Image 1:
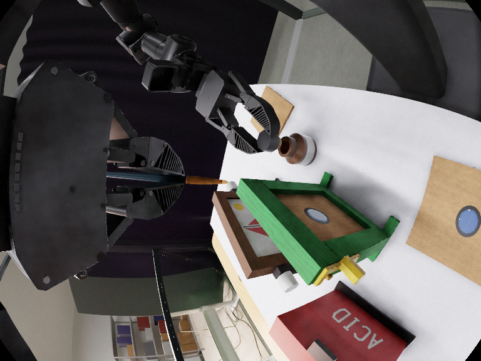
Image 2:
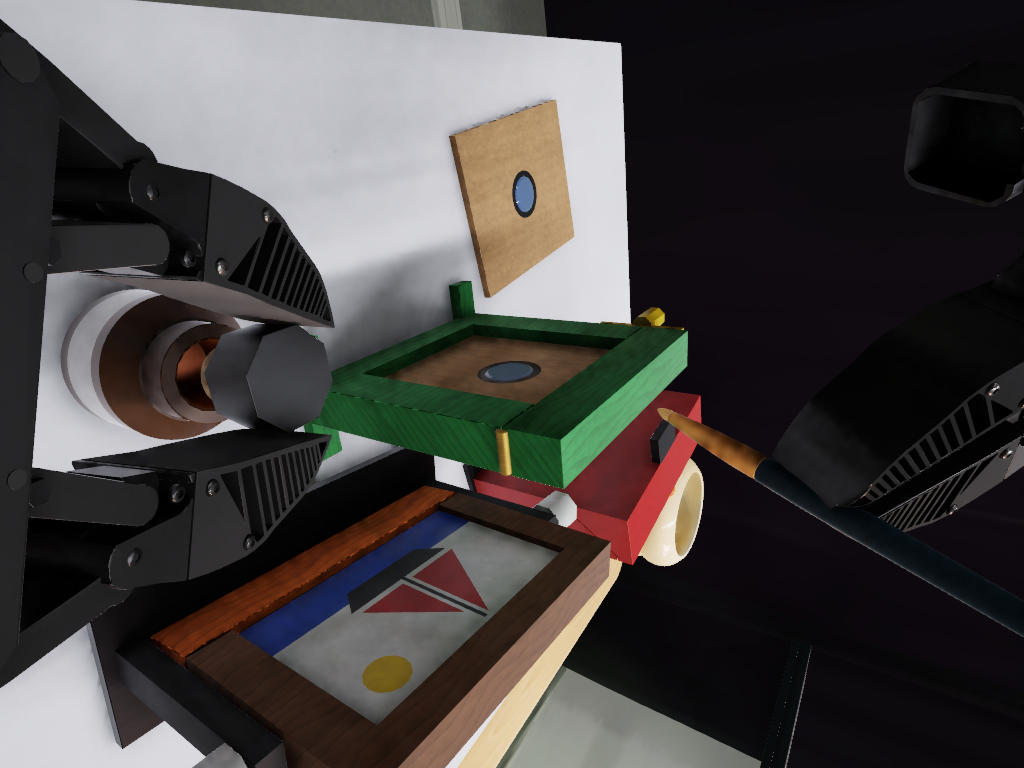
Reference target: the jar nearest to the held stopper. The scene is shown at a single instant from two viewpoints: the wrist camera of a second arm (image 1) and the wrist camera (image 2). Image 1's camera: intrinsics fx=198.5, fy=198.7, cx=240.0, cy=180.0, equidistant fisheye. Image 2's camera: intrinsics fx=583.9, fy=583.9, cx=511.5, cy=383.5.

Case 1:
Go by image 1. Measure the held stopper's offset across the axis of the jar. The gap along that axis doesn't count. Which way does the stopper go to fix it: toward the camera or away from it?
Toward the camera, 1.9 mm.

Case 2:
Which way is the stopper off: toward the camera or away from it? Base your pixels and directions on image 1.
Away from the camera, 1.9 mm.

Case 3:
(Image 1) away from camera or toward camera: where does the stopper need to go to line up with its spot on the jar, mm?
toward camera, 1.9 mm

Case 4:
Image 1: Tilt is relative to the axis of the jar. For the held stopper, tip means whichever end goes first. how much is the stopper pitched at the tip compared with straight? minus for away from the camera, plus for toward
-7°

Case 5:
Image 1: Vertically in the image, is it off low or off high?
High
